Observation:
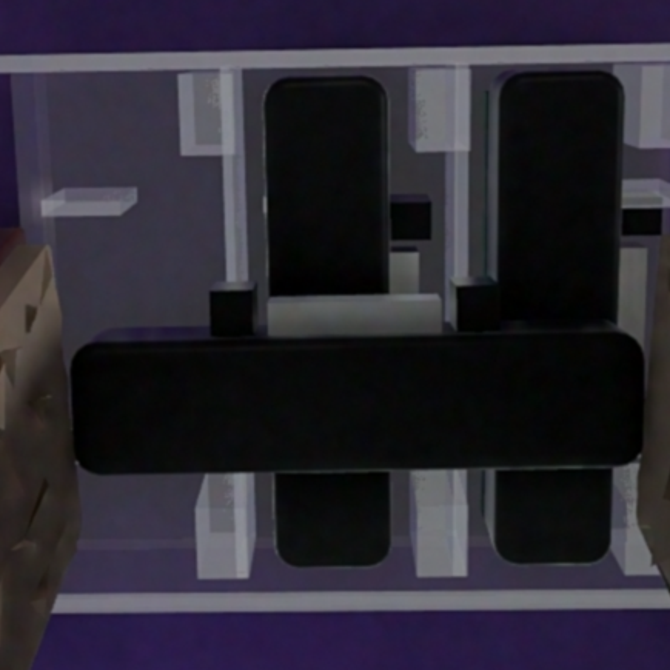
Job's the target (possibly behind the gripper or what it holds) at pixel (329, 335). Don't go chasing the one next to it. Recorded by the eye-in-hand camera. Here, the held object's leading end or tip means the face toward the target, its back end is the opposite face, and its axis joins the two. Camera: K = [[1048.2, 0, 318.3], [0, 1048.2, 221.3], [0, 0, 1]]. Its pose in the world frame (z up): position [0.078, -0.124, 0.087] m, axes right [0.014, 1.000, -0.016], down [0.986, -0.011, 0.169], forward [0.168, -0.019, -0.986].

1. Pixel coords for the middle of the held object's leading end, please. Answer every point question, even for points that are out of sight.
x=354, y=361

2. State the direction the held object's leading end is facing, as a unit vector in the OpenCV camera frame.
[0.02, -0.08, 1.00]

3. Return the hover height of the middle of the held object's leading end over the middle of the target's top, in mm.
2.5 mm

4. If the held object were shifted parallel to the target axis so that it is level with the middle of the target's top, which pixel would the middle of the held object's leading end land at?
x=353, y=352

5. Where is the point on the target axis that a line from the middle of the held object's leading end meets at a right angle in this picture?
x=329, y=344

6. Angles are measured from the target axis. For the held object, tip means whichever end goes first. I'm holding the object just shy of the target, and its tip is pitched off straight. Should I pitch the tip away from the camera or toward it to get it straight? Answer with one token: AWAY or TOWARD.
TOWARD

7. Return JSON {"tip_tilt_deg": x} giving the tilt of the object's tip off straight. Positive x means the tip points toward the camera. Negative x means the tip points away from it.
{"tip_tilt_deg": -5}

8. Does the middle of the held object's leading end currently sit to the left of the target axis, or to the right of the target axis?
Right

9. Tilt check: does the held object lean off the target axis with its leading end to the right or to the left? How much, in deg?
0°

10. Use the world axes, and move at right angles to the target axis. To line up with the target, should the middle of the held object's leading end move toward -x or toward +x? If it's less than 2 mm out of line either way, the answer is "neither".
neither

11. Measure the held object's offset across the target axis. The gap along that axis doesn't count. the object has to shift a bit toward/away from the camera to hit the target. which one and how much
toward, 1.4 mm

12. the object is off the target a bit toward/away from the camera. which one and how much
away, 1.4 mm

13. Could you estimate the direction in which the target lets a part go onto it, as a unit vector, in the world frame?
[0.00, 0.00, -1.00]

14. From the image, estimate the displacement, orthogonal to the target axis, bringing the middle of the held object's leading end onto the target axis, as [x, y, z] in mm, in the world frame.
[-1.4, -1.9, 0.0]
